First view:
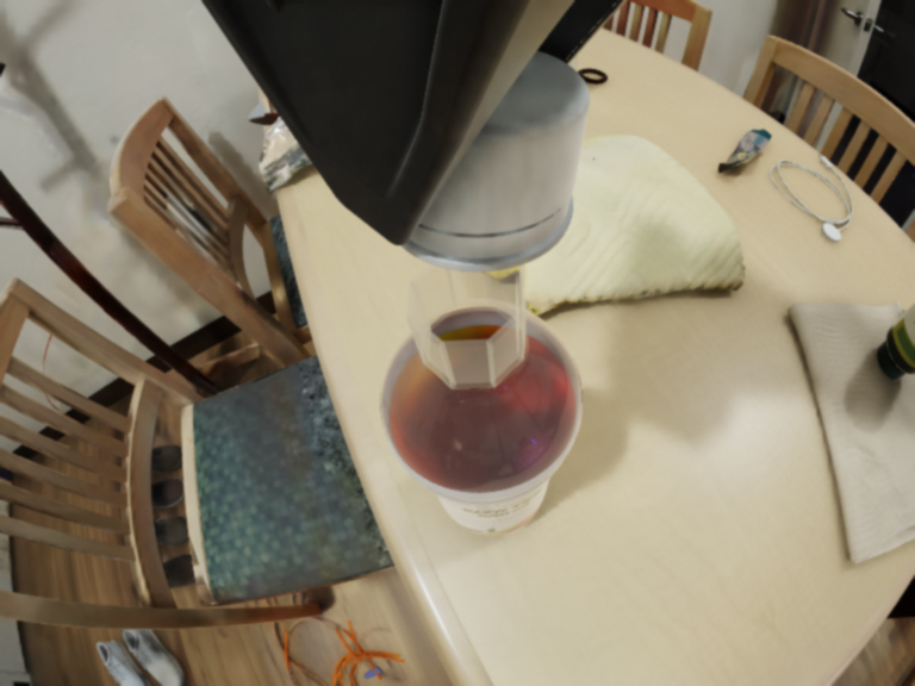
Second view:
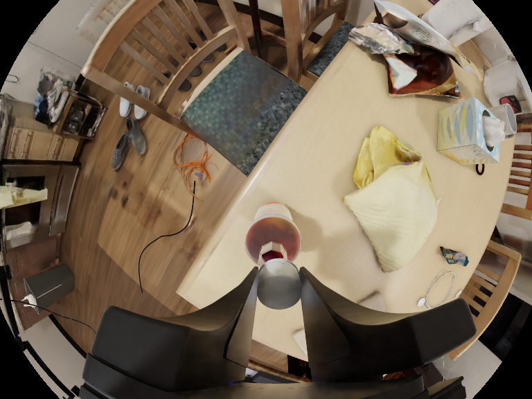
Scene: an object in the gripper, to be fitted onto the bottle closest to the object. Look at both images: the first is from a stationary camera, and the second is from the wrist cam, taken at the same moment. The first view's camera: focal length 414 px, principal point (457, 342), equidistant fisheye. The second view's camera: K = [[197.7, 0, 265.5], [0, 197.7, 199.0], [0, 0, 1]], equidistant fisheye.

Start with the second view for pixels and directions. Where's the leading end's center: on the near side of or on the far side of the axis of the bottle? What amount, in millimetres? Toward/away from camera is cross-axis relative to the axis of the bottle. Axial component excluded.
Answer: Far side, 2.5 mm

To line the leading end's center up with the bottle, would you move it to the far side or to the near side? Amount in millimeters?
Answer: Near side, 2.5 mm

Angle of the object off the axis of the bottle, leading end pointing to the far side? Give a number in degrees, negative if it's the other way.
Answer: -4

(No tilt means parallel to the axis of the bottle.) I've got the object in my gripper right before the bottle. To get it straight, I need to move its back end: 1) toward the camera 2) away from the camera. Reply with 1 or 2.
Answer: 1
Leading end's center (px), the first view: (478, 201)
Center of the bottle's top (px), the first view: (464, 295)
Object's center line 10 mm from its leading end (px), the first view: (477, 153)
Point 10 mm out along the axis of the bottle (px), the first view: (459, 262)
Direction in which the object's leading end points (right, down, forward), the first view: [0.05, 0.49, 0.87]
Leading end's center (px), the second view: (278, 276)
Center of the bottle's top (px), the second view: (272, 262)
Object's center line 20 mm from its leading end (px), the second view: (279, 291)
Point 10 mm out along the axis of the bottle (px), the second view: (272, 266)
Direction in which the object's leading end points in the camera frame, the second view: [0.04, -0.17, 0.99]
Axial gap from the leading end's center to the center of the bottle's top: 21.9 mm
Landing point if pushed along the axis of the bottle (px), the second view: (278, 264)
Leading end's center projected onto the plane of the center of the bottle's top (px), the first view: (486, 282)
